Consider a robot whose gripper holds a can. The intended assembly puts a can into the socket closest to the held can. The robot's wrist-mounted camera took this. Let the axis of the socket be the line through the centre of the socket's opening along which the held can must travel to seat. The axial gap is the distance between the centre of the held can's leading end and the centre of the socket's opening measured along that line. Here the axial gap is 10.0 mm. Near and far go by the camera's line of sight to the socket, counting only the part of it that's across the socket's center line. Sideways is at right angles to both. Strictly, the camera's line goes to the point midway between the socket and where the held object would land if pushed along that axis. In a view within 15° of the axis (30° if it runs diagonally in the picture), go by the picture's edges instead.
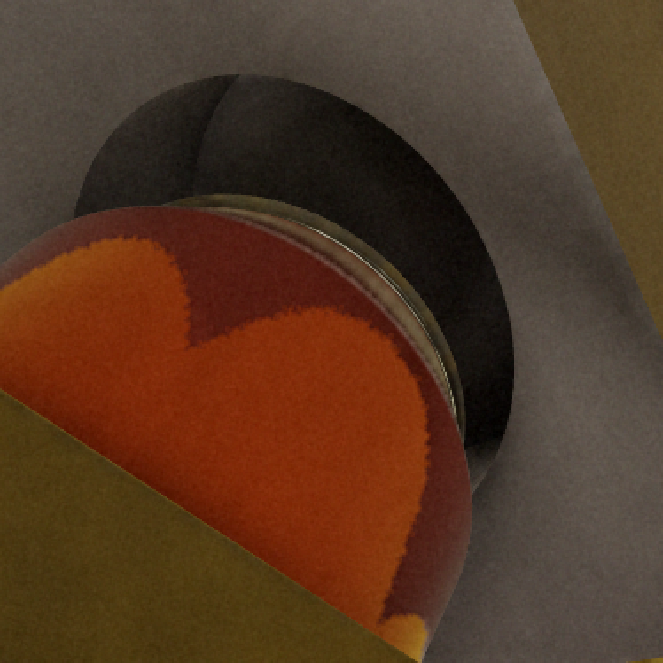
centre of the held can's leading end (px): [263, 387]
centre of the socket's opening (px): [276, 324]
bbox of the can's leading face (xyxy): [75, 192, 466, 562]
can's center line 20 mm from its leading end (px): [194, 474]
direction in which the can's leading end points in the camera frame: [0.32, -0.41, 0.85]
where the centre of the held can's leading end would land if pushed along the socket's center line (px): [302, 356]
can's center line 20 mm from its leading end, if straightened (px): [173, 458]

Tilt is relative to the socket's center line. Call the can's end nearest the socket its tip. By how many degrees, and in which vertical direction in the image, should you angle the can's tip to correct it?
8.3° down

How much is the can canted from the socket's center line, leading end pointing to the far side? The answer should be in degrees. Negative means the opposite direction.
2.6

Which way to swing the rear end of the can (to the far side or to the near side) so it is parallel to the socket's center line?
far side
